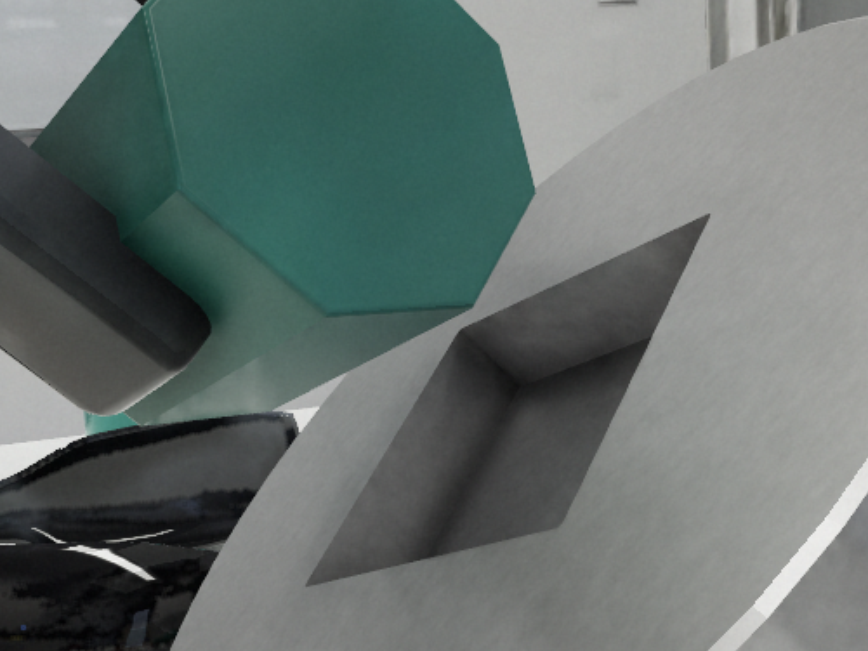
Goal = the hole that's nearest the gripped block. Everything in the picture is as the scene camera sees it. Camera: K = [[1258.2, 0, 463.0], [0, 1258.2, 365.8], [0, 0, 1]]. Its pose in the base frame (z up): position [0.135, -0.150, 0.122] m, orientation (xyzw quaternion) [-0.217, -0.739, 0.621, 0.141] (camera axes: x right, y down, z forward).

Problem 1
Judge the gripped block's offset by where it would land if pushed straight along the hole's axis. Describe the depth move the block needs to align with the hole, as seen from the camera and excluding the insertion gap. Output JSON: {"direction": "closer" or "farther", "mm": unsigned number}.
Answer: {"direction": "closer", "mm": 11.1}

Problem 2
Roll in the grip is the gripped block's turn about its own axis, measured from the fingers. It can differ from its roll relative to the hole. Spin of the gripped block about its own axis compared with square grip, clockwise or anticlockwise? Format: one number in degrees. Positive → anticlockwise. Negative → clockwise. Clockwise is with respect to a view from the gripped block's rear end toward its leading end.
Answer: +1.1

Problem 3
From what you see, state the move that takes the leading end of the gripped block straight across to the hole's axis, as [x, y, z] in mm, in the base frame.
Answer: [2.9, 10.7, -0.2]

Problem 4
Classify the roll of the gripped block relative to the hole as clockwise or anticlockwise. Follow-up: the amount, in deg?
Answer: anticlockwise, 0.5 deg

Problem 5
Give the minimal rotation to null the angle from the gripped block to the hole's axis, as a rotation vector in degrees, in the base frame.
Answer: [0, -2, 0]

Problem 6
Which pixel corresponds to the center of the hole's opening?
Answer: (499, 407)

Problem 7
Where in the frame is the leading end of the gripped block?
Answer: (391, 311)

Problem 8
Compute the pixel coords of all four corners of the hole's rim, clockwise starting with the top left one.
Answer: (459, 329), (712, 211), (560, 527), (303, 587)

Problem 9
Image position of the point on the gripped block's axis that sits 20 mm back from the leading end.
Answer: (247, 185)

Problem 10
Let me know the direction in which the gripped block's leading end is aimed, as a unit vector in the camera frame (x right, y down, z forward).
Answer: [0.71, 0.62, 0.32]

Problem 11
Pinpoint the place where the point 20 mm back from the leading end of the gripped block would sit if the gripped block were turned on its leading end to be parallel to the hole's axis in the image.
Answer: (252, 180)

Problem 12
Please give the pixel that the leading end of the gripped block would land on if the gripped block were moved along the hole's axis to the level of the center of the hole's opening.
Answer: (470, 385)

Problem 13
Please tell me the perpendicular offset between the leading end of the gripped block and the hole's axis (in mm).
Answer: 11.1 mm
